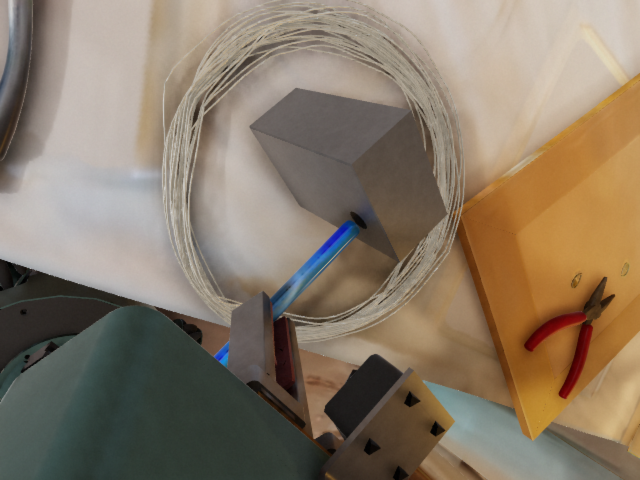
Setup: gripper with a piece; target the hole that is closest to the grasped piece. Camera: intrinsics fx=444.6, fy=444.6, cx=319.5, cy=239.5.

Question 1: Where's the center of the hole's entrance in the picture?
[358, 220]
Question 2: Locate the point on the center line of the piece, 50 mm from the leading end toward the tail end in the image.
[282, 298]
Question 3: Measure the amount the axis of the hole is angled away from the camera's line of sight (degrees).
72.1 degrees
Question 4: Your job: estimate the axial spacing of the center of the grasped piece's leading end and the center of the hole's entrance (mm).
1.4 mm
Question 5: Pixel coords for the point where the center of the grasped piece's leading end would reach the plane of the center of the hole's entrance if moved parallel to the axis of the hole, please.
[357, 222]
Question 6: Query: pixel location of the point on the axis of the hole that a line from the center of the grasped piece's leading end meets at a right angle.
[356, 222]
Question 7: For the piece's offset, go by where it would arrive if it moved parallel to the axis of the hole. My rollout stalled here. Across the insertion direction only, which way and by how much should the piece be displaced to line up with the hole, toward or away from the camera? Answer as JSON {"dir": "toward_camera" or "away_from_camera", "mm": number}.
{"dir": "toward_camera", "mm": 4.1}
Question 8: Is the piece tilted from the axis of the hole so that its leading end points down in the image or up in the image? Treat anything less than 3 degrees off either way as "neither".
neither
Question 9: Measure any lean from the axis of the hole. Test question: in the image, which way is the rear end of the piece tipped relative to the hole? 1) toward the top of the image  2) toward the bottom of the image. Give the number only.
2
